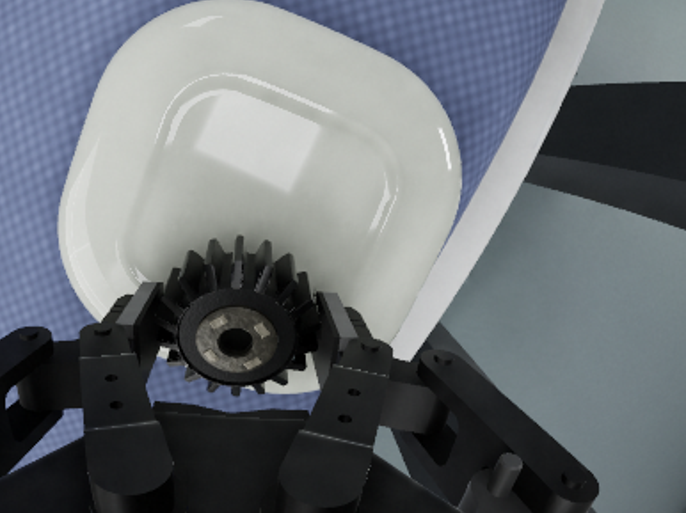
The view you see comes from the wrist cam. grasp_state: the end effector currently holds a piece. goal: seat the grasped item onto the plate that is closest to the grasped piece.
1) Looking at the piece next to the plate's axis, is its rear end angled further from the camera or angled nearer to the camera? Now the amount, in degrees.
10° further
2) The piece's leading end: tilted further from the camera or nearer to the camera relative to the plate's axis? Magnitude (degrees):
10° nearer
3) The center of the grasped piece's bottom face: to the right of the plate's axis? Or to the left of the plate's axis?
left
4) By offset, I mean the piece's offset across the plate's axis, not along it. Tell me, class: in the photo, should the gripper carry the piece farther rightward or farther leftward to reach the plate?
It should carry it farther rightward.
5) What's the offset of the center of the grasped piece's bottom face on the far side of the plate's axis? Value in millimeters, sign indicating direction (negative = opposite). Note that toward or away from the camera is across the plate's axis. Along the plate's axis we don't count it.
28.3
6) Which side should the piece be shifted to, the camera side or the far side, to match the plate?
The camera side, 28.3 mm.
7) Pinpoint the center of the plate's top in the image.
[261, 220]
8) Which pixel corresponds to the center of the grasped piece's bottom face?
[239, 303]
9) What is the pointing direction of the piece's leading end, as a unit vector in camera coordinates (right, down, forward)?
[0.02, -0.45, 0.89]
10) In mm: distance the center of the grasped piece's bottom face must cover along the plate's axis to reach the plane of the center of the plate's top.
Can't tell exactly from nearly end-on: probably 0 to 12 mm. A side view would help.
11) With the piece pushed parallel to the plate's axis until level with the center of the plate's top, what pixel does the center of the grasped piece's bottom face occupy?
[239, 298]
